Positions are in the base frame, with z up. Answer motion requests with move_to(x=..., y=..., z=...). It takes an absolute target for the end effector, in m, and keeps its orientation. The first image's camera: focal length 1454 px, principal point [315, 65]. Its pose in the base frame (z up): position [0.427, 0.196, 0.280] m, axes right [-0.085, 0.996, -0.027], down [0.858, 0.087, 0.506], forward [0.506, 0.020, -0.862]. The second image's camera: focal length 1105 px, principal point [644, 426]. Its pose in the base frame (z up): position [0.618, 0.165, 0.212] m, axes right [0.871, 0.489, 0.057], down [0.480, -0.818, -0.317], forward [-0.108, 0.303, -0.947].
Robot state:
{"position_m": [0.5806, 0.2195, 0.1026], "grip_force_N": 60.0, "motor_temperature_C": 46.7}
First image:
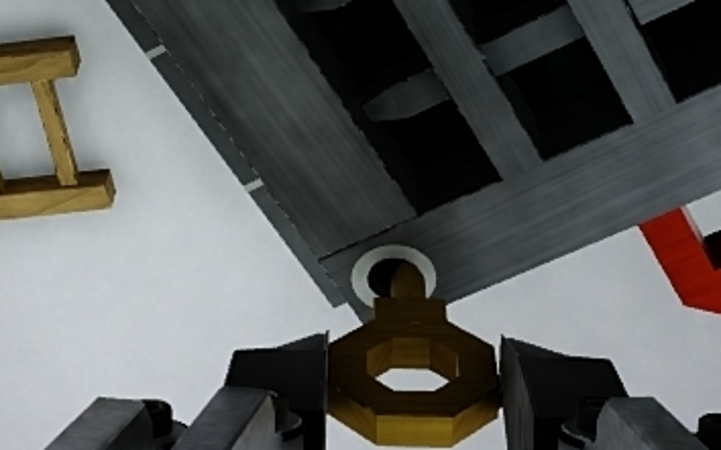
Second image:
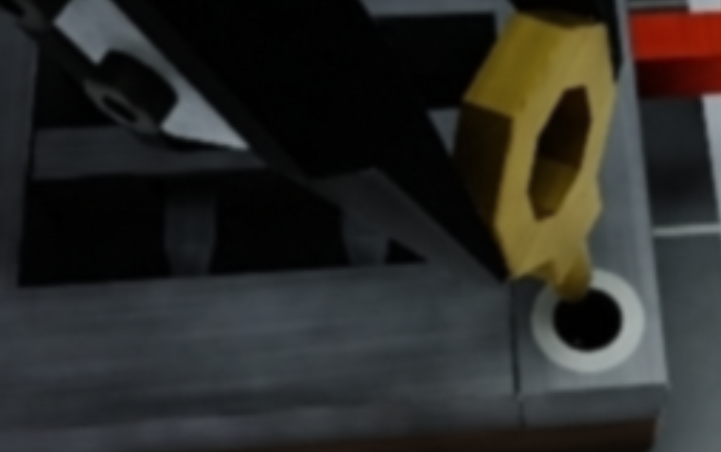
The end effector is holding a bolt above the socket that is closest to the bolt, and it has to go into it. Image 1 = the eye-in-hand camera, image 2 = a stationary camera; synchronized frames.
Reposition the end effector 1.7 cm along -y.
move_to(x=0.5806, y=0.2025, z=0.1026)
